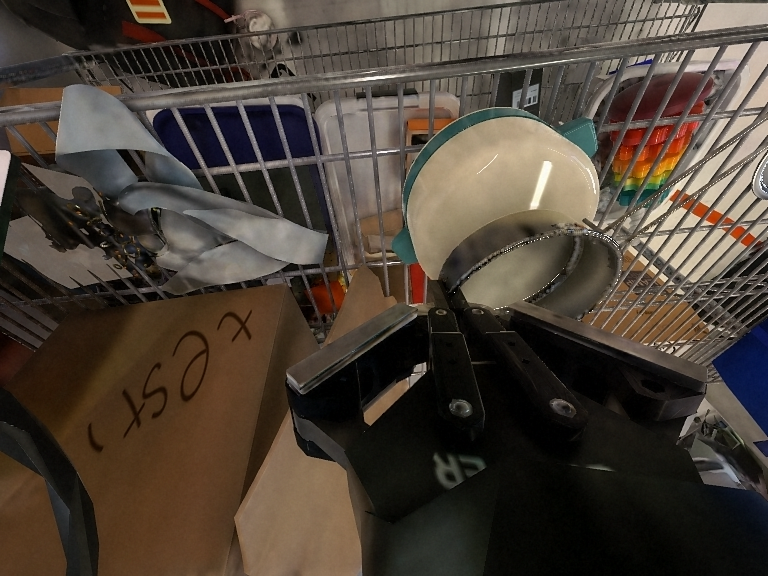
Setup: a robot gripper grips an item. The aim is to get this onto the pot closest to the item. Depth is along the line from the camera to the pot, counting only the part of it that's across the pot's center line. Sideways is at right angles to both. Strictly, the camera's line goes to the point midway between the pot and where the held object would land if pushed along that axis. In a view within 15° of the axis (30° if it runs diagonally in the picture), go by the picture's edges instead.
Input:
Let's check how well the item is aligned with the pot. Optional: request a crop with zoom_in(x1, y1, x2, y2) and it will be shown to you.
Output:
zoom_in(290, 50, 680, 440)
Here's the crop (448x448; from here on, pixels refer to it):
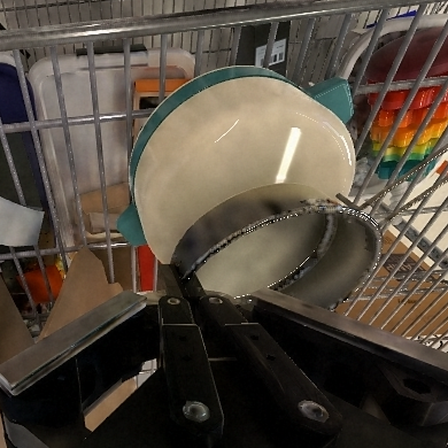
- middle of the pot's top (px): [249, 218]
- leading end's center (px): [247, 251]
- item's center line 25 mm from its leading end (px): [268, 285]
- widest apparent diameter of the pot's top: 208 px
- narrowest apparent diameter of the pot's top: 135 px
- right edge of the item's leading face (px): [329, 206]
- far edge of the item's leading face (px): [270, 287]
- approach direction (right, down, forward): [-0.08, -0.71, 0.70]
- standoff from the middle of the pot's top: 19.9 mm
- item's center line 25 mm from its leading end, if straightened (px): [266, 284]
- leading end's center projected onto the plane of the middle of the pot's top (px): [234, 228]

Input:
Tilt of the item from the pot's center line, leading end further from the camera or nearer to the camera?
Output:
nearer
